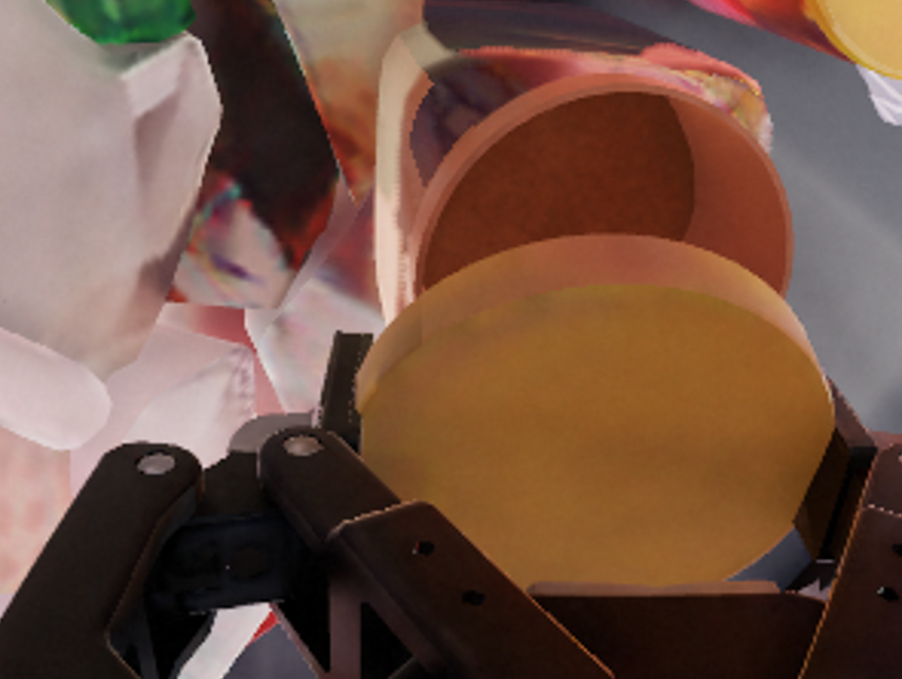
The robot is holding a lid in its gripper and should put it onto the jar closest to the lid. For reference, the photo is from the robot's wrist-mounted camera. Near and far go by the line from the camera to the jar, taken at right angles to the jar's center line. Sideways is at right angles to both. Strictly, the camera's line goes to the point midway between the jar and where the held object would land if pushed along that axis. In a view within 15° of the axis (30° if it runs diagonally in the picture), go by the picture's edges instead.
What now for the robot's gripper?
Tilt the lid's rear end 14 deg to the right and 5 deg toward the viewer, pivoting on its leading end. Shift the lid 0.0181 m to the right and 0.0077 m toward the viewer. Then guide it straight on.
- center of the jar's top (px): [615, 282]
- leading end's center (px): [587, 435]
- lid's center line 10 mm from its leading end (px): [593, 480]
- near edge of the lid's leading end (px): [463, 267]
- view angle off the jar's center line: 31 deg
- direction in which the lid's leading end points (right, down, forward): [0.01, -0.62, 0.78]
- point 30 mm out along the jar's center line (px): [674, 361]
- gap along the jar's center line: 0.0242 m
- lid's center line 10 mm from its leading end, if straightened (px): [604, 470]
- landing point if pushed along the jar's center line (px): [551, 365]
